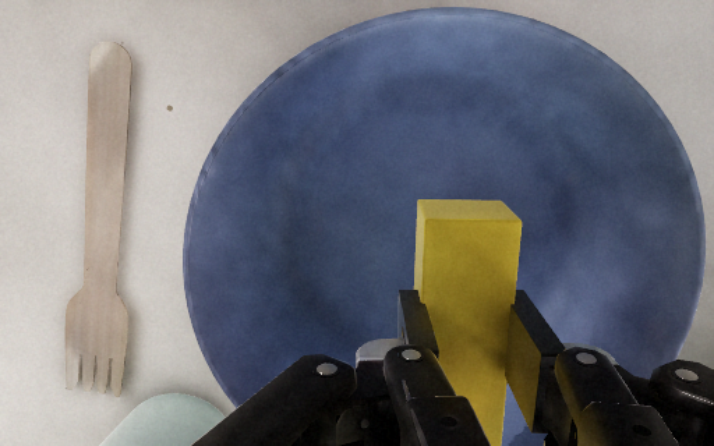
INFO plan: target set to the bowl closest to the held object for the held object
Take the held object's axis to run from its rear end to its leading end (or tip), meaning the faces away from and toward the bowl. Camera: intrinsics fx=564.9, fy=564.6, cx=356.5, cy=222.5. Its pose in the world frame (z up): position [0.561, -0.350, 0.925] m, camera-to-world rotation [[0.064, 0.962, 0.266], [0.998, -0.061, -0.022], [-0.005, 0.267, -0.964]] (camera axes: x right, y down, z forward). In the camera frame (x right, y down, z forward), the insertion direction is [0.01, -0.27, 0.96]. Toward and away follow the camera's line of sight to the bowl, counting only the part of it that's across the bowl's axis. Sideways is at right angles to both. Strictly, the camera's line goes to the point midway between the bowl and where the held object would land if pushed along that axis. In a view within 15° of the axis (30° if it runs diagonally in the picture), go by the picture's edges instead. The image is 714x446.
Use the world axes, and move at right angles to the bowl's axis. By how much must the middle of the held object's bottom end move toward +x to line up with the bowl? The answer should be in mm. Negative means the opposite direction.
-11.3
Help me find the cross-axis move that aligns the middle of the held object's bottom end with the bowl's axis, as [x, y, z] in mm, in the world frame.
[-11.3, -2.9, 0.0]
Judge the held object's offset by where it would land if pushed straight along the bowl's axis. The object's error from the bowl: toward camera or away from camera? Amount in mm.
Away from camera, 11.7 mm.
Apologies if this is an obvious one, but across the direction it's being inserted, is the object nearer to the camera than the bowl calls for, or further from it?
further
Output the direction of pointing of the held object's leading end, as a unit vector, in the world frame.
[0.00, 0.01, -1.00]
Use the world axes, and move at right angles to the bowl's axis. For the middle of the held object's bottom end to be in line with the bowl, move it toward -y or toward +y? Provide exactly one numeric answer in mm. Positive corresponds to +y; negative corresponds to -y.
-2.9
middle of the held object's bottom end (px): (452, 319)
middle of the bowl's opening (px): (440, 282)
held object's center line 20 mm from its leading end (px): (462, 349)
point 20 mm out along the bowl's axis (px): (449, 307)
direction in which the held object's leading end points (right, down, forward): [0.02, -0.27, 0.96]
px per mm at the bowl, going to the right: 3.1
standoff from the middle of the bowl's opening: 5.1 mm
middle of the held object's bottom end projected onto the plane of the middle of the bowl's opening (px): (449, 313)
